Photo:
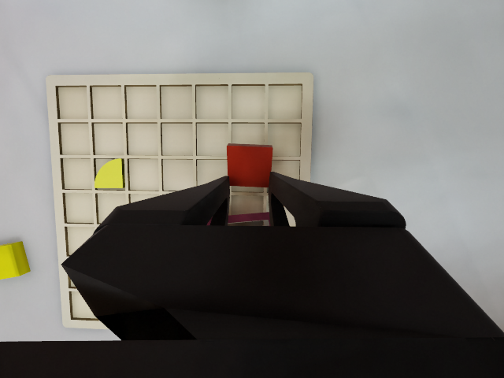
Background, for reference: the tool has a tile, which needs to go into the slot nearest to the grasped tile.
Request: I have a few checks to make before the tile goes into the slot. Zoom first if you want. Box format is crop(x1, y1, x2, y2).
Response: crop(170, 130, 290, 250)
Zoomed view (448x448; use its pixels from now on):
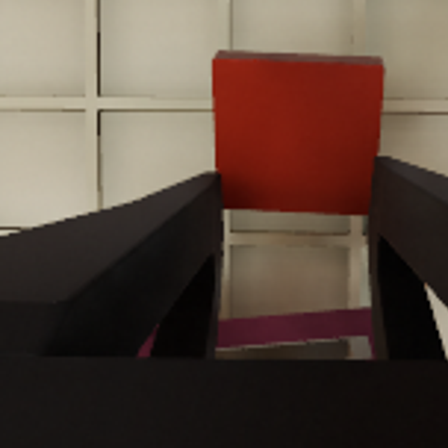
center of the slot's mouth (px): [272, 355]
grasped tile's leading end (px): [296, 207]
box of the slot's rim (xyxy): [192, 339, 352, 372]
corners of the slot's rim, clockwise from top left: [193, 352], [348, 339], [352, 357], [192, 372]
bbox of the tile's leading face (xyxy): [217, 197, 373, 216]
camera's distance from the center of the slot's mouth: 13.0 cm
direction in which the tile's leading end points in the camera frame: [-0.02, 0.86, 0.51]
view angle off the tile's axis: 60 degrees
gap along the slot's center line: 21.2 mm
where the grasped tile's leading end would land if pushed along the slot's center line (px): [301, 312]
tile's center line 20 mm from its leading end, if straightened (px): [290, 89]

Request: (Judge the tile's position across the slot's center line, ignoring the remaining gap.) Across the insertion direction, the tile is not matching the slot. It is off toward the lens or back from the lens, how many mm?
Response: Back from the lens, 10.9 mm.

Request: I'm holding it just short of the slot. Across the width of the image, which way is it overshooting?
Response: To the right.

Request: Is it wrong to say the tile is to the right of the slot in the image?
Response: No

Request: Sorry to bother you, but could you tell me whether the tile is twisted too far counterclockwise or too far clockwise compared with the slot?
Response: Clockwise

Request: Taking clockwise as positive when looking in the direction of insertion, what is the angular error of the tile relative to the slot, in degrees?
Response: 9°

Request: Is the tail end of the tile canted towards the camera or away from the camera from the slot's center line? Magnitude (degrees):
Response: 0 degrees

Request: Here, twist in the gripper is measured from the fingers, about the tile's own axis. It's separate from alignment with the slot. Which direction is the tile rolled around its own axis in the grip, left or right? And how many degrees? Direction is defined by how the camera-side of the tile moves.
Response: left, 4 degrees
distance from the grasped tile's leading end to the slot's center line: 12.1 mm
